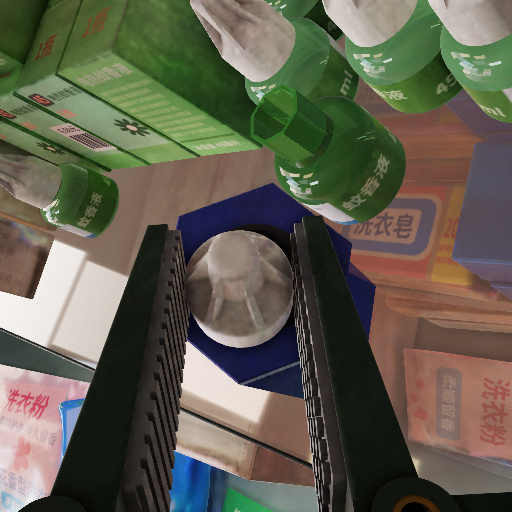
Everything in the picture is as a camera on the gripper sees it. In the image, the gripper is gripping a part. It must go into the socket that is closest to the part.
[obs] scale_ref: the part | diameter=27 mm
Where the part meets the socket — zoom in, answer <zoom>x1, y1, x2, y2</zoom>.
<zoom>160, 220, 380, 440</zoom>
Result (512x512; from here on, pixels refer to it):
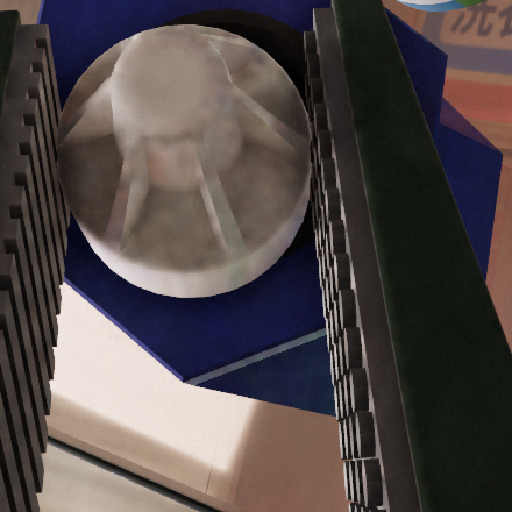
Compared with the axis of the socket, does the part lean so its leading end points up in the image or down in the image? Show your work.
Leading end at x=190, y=178
30 mm back along its center line: x=175, y=108
If it were straight, that would be at x=177, y=123
The difference has a component of 15.7 px up in the image
At about 10.73 px/mm, that's 15.7 / 10.73 = 1.5 mm
Its back end leans asin(1.5 / 30) = 3° that way, so its leading end points down in the image
Answer: Down
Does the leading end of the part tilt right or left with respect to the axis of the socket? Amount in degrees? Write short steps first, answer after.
Leading end at x=190, y=178
30 mm back along its center line: x=175, y=108
If it were straight, that would be at x=177, y=123
The difference has a component of 2.5 px left
At about 10.97 px/mm, that's 2.5 / 10.97 = 0.2 mm
Its back end leans asin(0.2 / 30) = 0° that way
Answer: 0°
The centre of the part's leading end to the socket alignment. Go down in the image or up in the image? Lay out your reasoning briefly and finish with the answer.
Leading end at x=190, y=178, socket at x=224, y=137
Gap along the axis ≈ 5.9 mm
Pushed straight in, it lands at x=192, y=186
Its miss has a component of 49.2 px down in the image
Scale that way ≈ 8.37 px/mm
Offset = 49.2 / 8.37 = 5.9 mm
Answer: Up
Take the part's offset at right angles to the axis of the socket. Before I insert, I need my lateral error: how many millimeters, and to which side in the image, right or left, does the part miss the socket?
3.7 mm, left
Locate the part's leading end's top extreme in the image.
x=191, y=63
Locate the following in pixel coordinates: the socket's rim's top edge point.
x=224, y=22
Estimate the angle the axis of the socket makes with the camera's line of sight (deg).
11°
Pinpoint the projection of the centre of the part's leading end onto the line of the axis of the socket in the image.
x=223, y=127
